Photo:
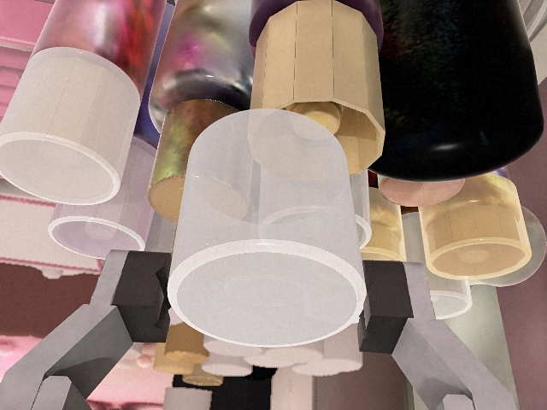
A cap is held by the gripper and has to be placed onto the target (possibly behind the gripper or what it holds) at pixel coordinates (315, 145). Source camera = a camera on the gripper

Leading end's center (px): [267, 173]
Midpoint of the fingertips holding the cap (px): [265, 265]
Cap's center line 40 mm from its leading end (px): [264, 284]
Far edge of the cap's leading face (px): [268, 223]
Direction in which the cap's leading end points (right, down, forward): [0.01, -0.74, 0.67]
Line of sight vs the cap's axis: 44°
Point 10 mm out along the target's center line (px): [315, 171]
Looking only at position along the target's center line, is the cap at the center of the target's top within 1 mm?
No
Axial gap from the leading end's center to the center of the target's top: 10 mm
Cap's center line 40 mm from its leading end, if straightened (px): [258, 297]
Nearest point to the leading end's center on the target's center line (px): [315, 171]
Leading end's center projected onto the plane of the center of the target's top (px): [269, 148]
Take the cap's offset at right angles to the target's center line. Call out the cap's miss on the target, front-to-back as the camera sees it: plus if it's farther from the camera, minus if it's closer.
+2 mm
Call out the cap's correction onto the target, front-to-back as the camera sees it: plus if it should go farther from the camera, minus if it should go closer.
-2 mm
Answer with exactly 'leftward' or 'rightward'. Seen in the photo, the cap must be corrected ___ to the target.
rightward
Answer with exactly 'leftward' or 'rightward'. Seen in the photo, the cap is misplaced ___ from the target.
leftward
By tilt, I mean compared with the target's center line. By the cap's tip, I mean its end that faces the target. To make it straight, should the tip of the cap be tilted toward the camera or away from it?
The tip should be tilted 11° toward the camera.
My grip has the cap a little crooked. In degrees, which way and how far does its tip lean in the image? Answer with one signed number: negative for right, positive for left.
2°
